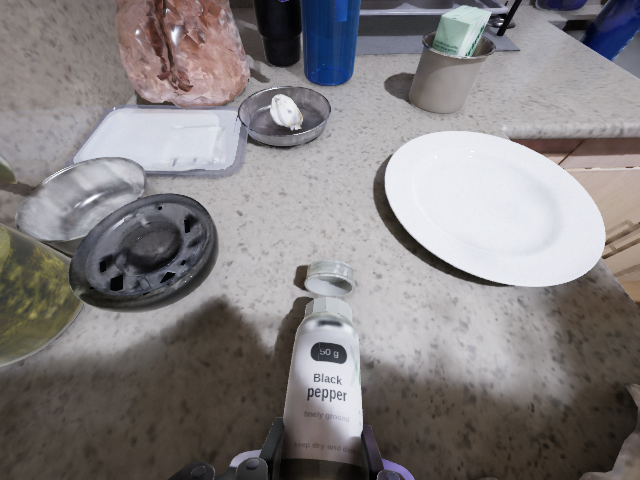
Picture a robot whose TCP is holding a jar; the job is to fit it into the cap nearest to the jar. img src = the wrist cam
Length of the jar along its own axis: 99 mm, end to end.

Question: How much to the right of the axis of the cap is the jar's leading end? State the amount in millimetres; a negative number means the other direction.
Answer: +0.4
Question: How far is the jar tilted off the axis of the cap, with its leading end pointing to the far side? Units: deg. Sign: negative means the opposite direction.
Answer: +13
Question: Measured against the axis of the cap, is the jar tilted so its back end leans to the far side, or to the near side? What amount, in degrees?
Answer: 13 degrees to the near side
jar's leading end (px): (328, 310)
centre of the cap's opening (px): (329, 286)
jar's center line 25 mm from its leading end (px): (326, 341)
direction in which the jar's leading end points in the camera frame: [0.07, -0.65, 0.76]
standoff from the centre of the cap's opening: 20.8 mm
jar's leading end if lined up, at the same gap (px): (327, 310)
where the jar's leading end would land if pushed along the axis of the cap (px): (329, 286)
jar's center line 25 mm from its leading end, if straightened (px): (326, 344)
